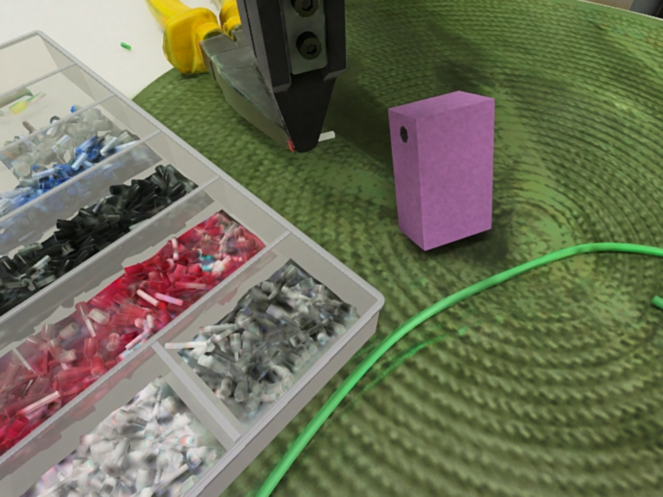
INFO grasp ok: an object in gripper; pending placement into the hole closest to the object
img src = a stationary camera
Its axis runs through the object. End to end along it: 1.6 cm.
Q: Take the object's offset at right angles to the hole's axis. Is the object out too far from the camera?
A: Yes
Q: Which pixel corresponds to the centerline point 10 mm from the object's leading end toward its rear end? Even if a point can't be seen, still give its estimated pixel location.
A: (305, 141)
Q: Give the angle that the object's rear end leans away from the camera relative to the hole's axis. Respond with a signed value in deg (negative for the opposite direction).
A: -1
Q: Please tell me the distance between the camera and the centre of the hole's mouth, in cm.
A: 14.7 cm
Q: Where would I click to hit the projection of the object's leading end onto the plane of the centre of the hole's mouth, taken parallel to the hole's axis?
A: (385, 121)
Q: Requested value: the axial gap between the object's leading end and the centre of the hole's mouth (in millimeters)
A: 19
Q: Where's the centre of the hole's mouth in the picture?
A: (403, 134)
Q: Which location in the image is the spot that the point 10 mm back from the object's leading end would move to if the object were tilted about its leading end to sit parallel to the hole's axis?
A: (305, 141)
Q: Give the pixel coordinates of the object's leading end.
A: (334, 134)
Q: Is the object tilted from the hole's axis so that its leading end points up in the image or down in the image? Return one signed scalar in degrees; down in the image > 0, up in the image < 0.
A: 0
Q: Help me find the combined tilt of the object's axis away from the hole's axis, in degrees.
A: 1
